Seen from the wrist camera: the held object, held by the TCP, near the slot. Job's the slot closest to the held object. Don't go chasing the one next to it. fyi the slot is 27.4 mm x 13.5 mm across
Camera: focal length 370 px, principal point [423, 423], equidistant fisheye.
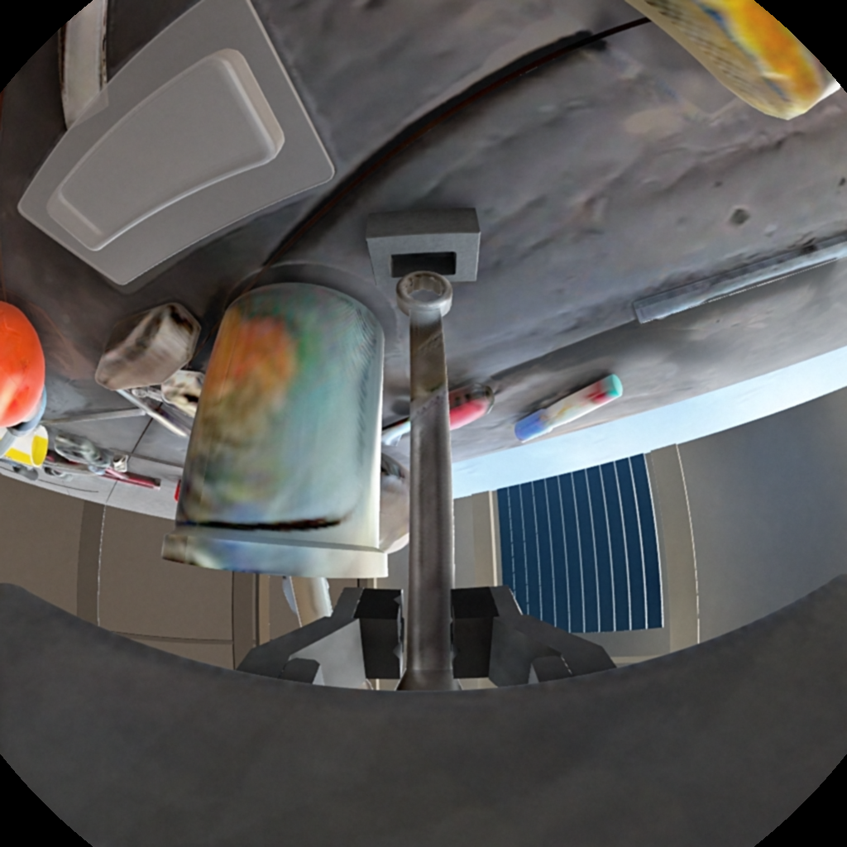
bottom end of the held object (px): [422, 277]
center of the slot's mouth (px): [422, 264]

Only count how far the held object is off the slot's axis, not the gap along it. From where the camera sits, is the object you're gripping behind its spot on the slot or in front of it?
Behind
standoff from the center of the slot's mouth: 2 mm
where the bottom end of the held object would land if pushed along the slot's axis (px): [422, 274]
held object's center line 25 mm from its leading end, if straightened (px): [424, 324]
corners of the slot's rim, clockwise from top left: [386, 254], [456, 251], [455, 274], [390, 278]

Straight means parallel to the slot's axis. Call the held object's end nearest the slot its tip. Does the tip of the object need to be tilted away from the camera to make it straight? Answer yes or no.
no

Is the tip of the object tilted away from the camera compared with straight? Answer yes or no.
yes
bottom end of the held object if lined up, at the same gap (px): [422, 267]

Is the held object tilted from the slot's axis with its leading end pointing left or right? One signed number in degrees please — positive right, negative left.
0.8

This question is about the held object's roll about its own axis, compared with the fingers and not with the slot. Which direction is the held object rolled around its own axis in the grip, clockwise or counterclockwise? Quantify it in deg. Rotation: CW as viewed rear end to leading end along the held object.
1.0° clockwise

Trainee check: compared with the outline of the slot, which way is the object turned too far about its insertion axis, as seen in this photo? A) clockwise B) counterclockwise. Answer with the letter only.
A

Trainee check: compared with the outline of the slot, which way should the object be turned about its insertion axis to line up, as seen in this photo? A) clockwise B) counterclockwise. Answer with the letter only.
B
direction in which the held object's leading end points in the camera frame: [-0.01, -0.88, 0.47]
